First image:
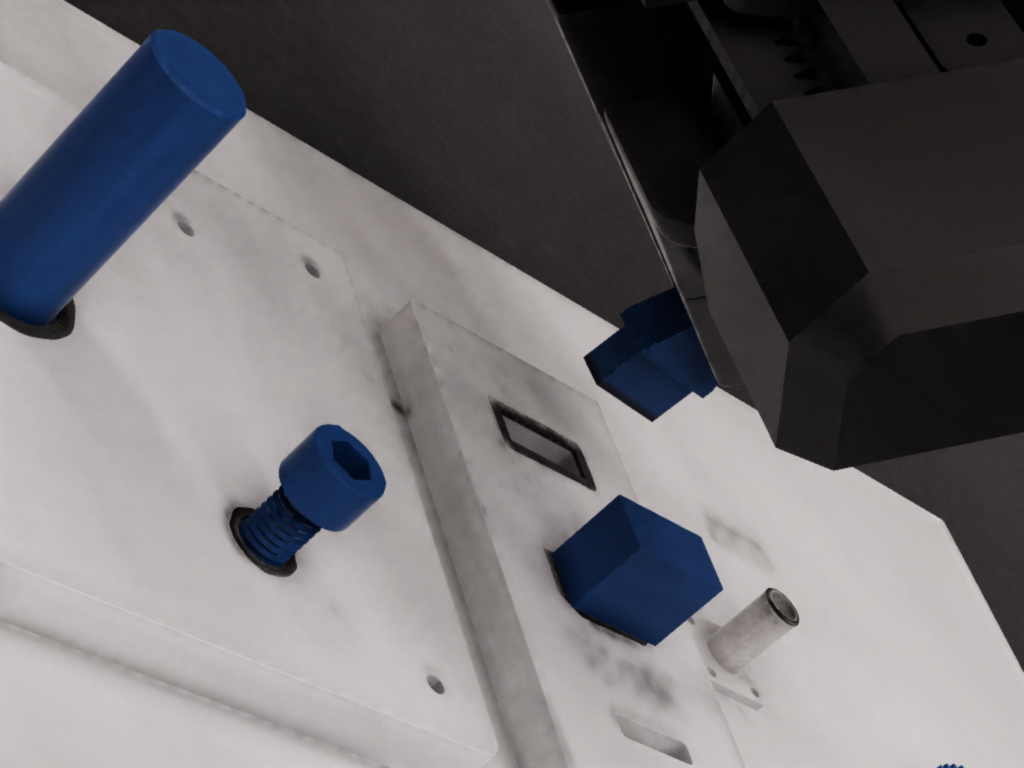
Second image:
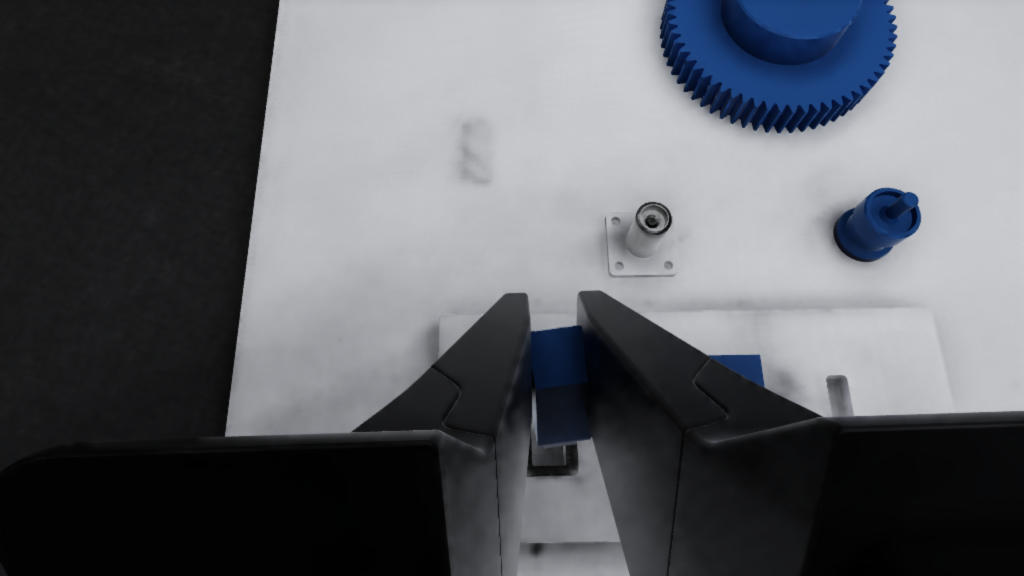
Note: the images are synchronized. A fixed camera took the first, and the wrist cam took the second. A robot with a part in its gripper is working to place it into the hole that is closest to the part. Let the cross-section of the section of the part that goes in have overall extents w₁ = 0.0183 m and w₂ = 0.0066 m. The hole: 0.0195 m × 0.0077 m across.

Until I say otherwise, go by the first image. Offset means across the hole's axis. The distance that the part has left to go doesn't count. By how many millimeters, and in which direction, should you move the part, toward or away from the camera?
1 mm toward the camera
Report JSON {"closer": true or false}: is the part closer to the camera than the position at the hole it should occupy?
{"closer": false}
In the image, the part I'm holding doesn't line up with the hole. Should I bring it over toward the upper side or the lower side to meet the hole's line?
upper
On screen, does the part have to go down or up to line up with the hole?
Up
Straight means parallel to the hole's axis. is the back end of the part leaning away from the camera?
yes
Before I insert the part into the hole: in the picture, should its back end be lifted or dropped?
Lifted
